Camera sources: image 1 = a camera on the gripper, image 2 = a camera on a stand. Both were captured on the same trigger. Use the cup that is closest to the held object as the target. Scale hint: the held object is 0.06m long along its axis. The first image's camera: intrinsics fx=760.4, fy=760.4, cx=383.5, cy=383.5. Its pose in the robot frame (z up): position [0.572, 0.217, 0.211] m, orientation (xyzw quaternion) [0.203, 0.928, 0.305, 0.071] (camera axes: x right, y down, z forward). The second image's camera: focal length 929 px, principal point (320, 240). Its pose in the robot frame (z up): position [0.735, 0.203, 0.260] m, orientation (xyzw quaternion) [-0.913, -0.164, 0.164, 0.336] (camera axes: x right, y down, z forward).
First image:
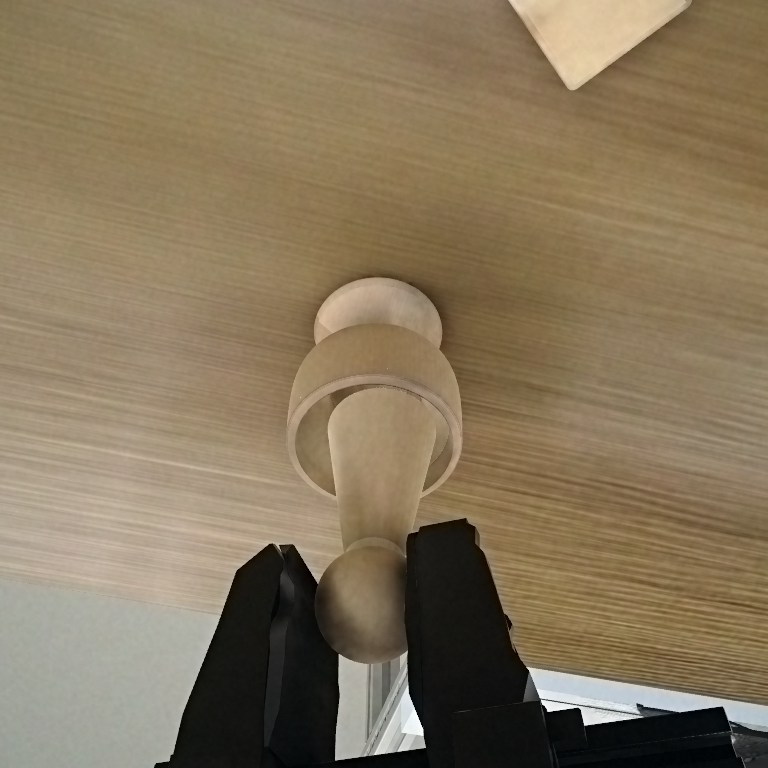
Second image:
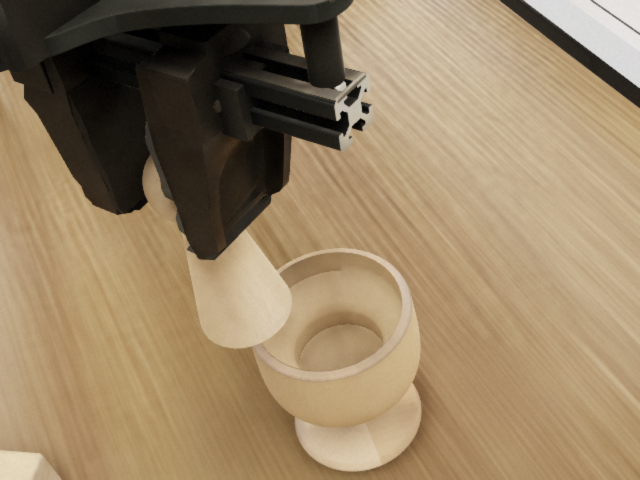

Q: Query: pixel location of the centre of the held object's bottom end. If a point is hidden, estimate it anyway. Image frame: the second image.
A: (245, 308)
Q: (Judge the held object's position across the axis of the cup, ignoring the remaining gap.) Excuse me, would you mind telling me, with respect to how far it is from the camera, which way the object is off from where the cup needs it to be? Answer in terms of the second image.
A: Too near the camera
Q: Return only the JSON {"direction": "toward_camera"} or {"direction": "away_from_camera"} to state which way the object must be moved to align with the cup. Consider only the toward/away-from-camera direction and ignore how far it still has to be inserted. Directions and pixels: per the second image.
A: {"direction": "away_from_camera"}
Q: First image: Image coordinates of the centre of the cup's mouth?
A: (374, 446)
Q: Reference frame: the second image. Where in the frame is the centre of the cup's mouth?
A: (328, 309)
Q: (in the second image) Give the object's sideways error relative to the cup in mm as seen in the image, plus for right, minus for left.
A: -21.1 mm
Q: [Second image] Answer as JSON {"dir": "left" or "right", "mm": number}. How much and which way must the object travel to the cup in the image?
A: {"dir": "right", "mm": 21.1}
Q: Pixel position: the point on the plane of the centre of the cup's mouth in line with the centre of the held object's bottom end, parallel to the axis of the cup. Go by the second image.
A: (263, 352)
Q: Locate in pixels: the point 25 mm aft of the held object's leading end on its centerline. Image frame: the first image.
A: (377, 506)
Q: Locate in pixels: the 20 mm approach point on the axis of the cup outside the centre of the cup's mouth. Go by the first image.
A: (372, 499)
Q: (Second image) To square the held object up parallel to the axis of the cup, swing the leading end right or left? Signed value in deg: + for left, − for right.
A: +1
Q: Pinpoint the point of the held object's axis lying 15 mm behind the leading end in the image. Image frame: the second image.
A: (230, 274)
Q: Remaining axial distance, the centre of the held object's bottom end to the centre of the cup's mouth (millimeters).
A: 19.9 mm
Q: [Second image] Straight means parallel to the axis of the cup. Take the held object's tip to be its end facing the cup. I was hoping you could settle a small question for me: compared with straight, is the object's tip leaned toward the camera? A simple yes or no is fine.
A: No
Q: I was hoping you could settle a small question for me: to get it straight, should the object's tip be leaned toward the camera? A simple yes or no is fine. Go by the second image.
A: Yes
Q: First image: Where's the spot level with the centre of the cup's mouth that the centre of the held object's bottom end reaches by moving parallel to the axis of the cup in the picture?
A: (382, 380)
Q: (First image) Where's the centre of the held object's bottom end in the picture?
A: (381, 431)
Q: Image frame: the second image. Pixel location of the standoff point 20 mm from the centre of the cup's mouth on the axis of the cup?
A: (314, 264)
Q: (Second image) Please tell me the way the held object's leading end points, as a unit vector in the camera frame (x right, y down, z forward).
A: [0.20, 0.63, 0.75]
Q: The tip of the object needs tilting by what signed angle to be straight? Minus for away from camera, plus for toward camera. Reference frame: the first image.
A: +2°
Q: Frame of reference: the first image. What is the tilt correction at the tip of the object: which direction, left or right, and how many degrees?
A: Left, 2°
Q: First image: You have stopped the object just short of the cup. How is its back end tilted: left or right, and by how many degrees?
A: Left, 2°
